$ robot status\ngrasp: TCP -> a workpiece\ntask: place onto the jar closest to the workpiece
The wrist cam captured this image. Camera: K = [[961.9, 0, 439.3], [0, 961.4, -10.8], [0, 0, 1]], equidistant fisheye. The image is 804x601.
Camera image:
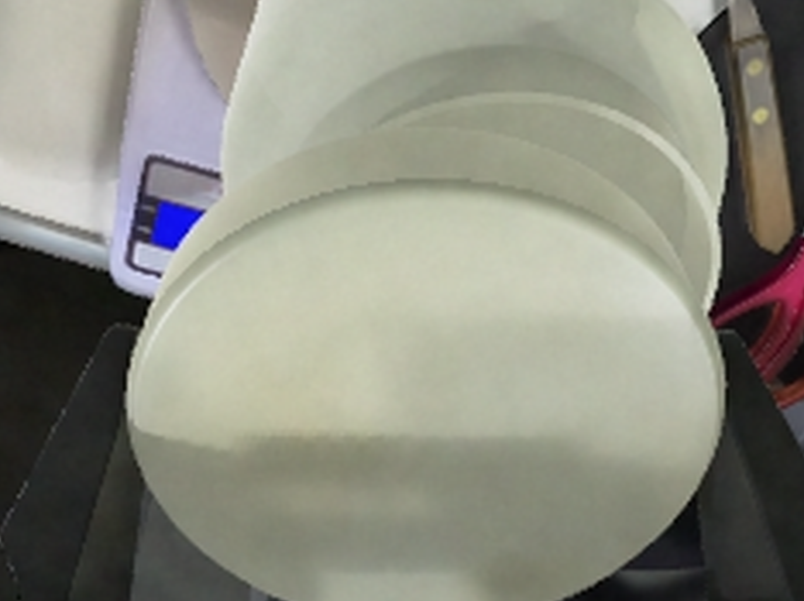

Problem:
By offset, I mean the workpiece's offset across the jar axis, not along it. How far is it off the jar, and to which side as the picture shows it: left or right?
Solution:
13 mm to the left
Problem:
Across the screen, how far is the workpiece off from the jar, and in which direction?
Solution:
13 mm to the left
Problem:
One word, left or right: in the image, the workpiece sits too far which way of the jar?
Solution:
left
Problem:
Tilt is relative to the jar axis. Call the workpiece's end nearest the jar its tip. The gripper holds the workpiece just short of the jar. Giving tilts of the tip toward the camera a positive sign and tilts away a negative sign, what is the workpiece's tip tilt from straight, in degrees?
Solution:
-5.2°
